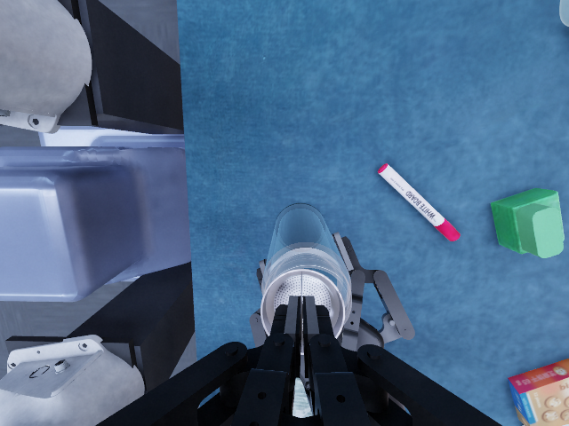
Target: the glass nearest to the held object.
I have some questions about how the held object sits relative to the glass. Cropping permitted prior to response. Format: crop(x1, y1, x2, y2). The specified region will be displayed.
crop(190, 210, 380, 400)
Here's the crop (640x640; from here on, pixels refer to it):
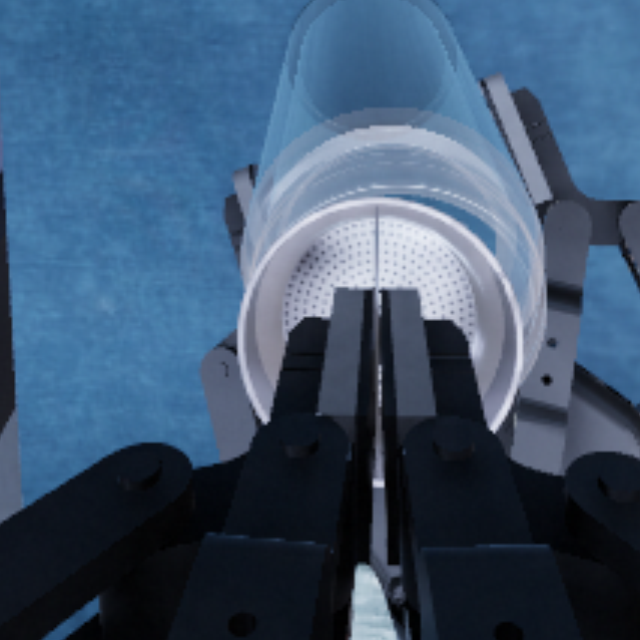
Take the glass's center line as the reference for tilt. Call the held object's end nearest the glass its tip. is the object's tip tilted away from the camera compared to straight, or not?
yes
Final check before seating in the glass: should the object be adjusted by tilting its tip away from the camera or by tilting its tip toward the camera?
It should be adjusted by tilting its tip 16° toward the camera.
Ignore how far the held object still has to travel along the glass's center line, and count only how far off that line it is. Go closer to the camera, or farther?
Farther.
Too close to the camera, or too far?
Too close.
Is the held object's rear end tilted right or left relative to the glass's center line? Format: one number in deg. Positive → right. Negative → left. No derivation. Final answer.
0
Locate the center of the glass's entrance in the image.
(397, 318)
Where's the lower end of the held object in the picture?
(378, 315)
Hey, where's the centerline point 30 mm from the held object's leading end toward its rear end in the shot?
(380, 373)
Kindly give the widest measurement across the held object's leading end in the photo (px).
220 px
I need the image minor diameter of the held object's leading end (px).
214 px
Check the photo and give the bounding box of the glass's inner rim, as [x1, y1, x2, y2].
[263, 195, 532, 431]
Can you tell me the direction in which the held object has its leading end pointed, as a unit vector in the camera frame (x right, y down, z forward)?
[0.06, 0.05, 1.00]
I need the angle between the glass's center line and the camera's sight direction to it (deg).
33°
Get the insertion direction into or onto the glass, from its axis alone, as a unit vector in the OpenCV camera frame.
[0.03, -0.23, 0.97]
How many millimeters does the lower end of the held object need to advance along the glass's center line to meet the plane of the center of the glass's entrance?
9.2 mm
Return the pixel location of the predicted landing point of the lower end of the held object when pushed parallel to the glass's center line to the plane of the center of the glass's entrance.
(376, 290)
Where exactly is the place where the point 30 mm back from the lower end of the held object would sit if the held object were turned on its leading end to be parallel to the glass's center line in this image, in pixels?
(385, 423)
